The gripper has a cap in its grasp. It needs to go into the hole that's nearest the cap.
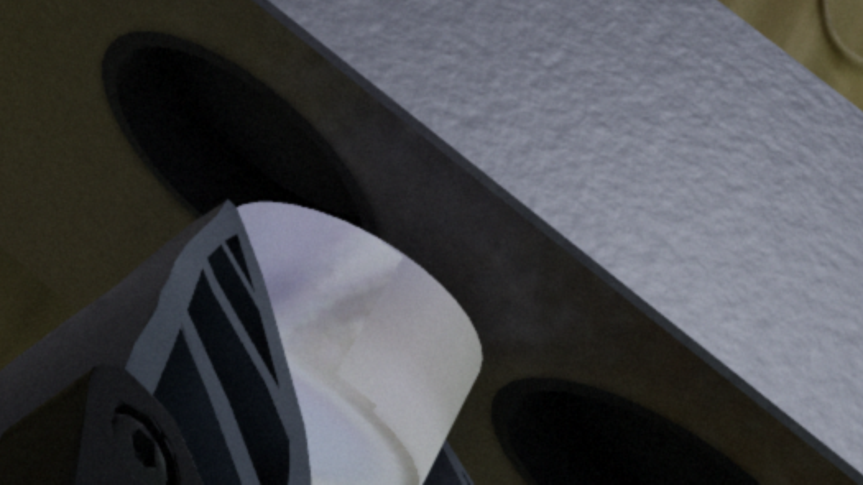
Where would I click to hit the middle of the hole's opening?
(235, 165)
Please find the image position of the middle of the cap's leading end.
(348, 295)
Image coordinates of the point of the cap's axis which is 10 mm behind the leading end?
(297, 382)
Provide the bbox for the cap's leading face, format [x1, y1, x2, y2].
[220, 196, 485, 384]
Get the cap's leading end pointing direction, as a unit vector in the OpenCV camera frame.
[0.49, -0.72, 0.49]
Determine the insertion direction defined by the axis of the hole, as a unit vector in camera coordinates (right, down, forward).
[0.60, -0.67, 0.44]
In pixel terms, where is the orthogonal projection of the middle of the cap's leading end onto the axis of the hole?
(201, 204)
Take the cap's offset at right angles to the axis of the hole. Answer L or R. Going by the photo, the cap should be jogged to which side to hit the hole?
L
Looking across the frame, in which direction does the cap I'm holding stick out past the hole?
To the right.
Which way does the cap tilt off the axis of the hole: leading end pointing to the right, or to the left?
left
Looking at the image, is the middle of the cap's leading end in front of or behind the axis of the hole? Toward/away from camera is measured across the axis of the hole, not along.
in front
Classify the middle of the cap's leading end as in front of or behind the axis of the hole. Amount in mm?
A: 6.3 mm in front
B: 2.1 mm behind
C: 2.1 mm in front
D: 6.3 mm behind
A
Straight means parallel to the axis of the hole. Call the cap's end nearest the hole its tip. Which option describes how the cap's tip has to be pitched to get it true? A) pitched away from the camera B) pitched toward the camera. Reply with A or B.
B
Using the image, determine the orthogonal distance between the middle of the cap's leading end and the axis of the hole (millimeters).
17.5 mm
